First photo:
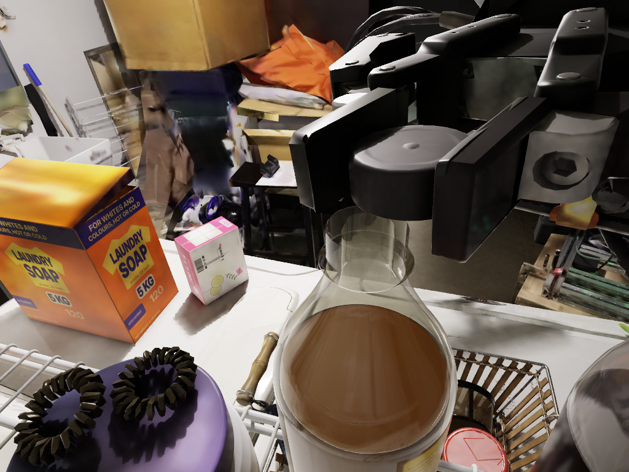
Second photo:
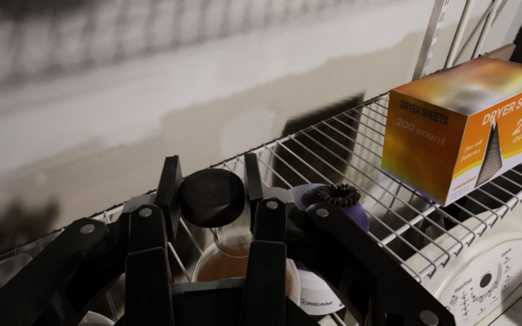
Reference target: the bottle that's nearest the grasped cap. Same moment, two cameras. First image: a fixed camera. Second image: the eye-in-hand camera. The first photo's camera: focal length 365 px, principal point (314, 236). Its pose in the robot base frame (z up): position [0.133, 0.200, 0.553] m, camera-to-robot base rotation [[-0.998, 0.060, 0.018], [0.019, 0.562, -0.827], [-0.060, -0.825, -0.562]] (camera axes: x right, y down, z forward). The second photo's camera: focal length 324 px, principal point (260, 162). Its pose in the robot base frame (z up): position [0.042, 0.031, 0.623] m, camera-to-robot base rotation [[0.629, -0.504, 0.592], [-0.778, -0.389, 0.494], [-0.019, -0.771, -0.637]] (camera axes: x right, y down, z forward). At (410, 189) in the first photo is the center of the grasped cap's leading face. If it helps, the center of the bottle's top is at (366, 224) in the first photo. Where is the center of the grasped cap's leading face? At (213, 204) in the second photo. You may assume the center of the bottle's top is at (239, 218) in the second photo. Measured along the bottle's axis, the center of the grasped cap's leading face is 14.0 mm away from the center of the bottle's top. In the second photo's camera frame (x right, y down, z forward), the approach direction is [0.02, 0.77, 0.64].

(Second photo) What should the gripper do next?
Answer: Tilt the grasped cap's tail end 3 deg to the left and 3 deg nearer to the camera, pivoting on its bottom. Shift the grasped cap 12 mm to the right and 2 mm further from the camera. Then slide it straight on.
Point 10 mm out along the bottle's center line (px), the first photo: (367, 193)
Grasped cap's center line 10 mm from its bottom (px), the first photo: (411, 151)
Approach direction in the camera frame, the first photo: [0.06, 0.83, 0.56]
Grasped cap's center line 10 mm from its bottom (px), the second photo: (211, 188)
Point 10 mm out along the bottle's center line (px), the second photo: (237, 204)
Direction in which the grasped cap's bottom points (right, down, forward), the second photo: [-0.03, 0.81, 0.59]
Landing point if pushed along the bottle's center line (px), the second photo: (216, 223)
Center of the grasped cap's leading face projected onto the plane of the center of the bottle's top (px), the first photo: (406, 234)

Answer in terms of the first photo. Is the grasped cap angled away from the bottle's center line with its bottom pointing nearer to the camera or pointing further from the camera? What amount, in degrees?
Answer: 1 deg further

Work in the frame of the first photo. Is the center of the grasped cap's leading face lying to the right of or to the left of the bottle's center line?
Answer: Right
